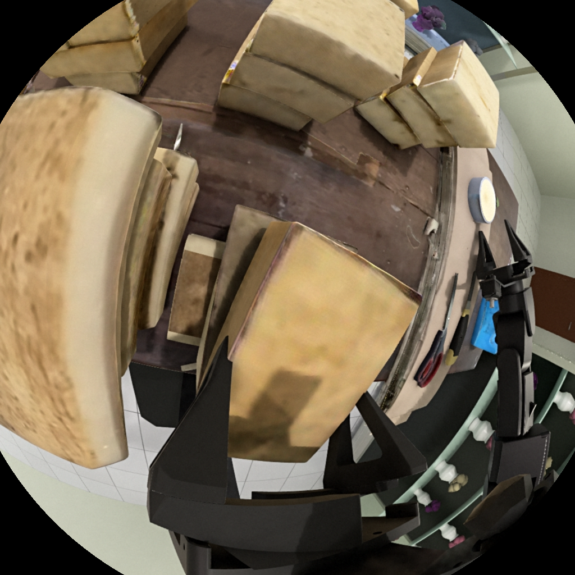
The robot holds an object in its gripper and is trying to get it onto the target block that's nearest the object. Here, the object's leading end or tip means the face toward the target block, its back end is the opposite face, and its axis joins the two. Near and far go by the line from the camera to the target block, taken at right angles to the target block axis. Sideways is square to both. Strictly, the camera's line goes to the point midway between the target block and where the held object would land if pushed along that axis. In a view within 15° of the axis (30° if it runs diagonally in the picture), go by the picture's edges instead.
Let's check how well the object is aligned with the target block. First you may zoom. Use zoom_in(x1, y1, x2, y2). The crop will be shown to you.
zoom_in(120, 150, 470, 500)
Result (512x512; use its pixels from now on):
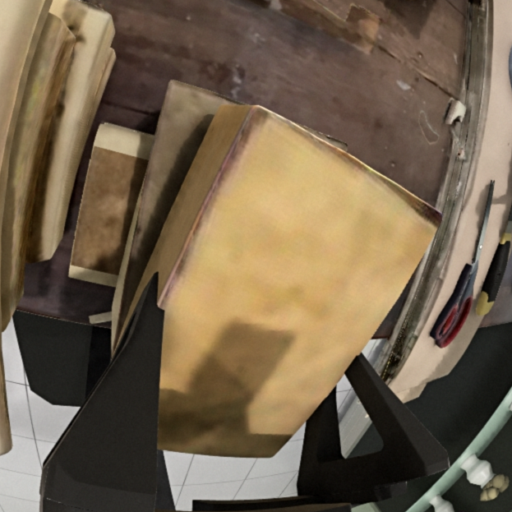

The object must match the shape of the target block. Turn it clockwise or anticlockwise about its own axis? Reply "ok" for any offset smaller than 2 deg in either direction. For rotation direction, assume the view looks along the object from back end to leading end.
Anticlockwise

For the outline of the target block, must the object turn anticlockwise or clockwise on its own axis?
Anticlockwise

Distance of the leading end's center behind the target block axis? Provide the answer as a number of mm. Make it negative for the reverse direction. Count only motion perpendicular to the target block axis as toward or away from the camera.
7

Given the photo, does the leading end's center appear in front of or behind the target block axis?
Behind

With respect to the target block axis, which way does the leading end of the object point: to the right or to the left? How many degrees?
Right, 4 deg

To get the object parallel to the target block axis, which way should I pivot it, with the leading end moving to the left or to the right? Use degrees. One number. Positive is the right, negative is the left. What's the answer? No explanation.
-4

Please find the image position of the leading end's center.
(237,281)

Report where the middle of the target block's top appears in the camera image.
(223,259)

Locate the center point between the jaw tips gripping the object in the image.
(253,310)

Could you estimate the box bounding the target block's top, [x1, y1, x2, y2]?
[104, 77, 350, 374]

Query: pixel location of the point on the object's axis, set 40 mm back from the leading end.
(262,334)

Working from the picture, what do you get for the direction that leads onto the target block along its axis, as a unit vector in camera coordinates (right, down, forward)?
[-0.31, -0.25, 0.92]

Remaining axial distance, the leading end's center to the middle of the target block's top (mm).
13 mm

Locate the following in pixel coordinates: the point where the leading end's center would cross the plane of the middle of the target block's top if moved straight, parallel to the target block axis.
(230,270)

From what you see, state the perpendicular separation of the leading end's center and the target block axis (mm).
7 mm
